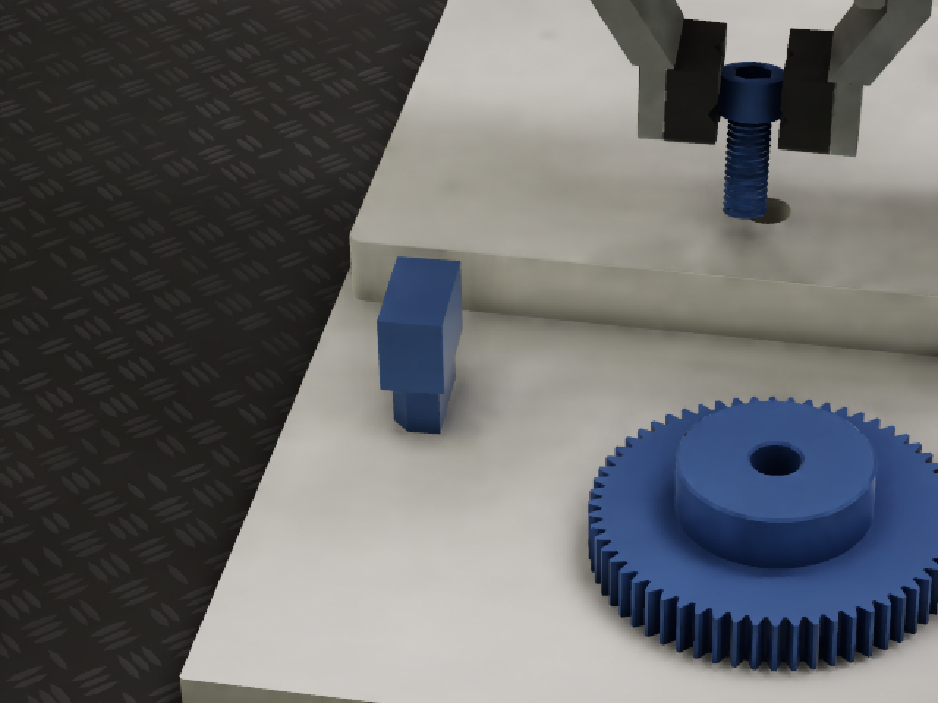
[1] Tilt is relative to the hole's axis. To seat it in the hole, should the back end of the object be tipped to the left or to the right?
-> left
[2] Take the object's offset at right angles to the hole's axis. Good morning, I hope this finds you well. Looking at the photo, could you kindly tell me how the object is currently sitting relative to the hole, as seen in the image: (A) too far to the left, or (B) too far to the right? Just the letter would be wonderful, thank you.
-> A
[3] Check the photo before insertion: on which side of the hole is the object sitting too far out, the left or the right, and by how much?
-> The left, 4.3 mm
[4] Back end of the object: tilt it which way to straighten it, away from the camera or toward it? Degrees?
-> Toward the camera, 11.1°
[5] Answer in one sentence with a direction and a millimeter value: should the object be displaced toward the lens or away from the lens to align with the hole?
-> It should be displaced 6.9 mm away from the lens.
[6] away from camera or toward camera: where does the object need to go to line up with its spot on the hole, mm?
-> away from camera, 6.9 mm
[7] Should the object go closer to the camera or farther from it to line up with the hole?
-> Farther
